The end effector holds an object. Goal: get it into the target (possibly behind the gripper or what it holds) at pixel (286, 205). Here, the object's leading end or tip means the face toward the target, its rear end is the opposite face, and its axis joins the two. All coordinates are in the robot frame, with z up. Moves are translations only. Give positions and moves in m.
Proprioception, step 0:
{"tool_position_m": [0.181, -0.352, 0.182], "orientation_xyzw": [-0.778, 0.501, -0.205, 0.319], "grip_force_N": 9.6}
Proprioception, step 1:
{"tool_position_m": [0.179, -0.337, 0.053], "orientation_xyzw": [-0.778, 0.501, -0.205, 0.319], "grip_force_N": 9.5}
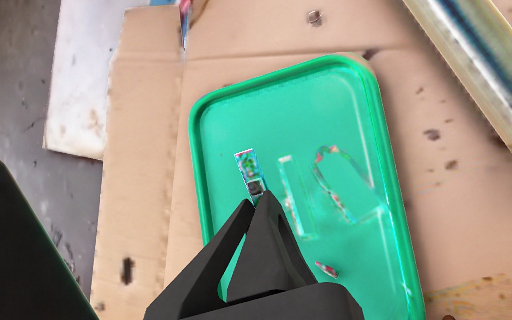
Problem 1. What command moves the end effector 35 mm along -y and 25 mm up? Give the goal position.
[0.179, -0.372, 0.078]
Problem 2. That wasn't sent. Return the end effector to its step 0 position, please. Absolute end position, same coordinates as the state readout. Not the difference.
[0.181, -0.352, 0.182]
